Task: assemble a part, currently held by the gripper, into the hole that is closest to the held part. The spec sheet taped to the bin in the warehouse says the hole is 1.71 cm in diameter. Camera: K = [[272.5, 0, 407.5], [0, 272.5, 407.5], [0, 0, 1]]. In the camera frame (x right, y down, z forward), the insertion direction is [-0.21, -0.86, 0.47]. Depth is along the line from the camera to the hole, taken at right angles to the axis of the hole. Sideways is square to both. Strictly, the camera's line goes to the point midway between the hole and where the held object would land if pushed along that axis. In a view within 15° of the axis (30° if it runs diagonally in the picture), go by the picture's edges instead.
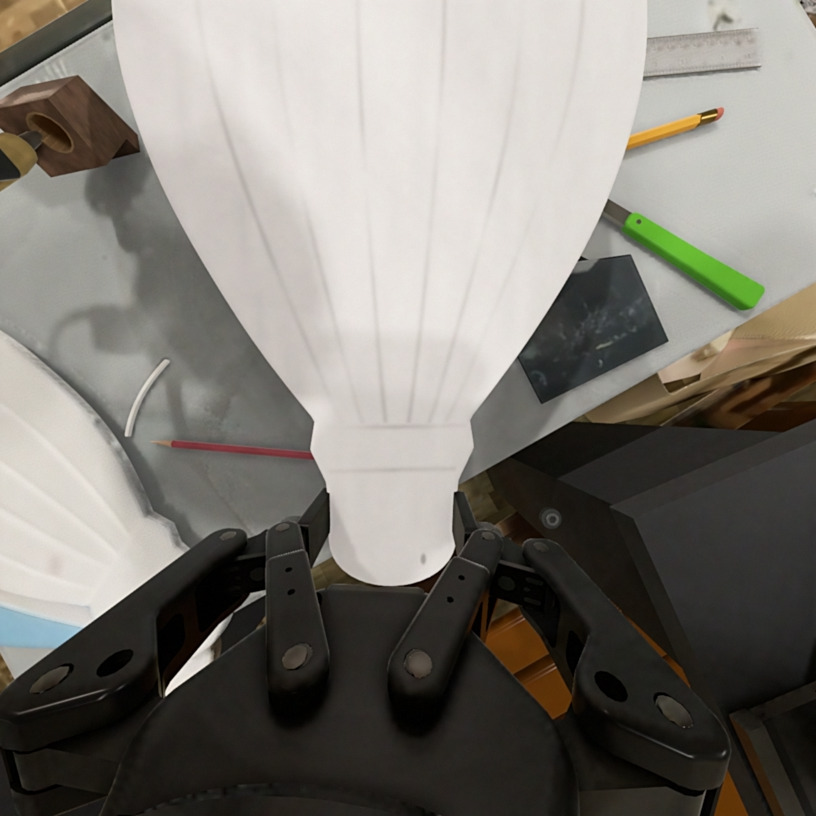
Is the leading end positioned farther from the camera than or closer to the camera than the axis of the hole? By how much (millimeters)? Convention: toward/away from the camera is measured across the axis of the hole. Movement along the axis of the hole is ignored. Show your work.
Leading end at [38, 134], hole at [50, 133]
Gap along the axis ≈ 5.5 mm
Pushed straight in, it lands at [42, 131]
Its miss has a component of 3.5 px farther from the camera
Scale that way ≈ 1.34 px/mm
Offset = 3.5 / 1.34 = 2.6 mm
Final answer: 2.6 mm farther
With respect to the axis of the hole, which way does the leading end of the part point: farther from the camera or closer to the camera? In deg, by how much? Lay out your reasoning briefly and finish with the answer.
If it were straight, the part would be seen about 35° from end-on
It's seen about 42° from end-on
Its tail end leans 42 - 35 = 7° farther from the camera, so its leading end points closer to the camera
Final answer: 7° closer
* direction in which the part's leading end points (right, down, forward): [-0.07, -0.88, 0.47]
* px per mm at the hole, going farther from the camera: 1.3
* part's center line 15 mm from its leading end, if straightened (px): [27, 144]
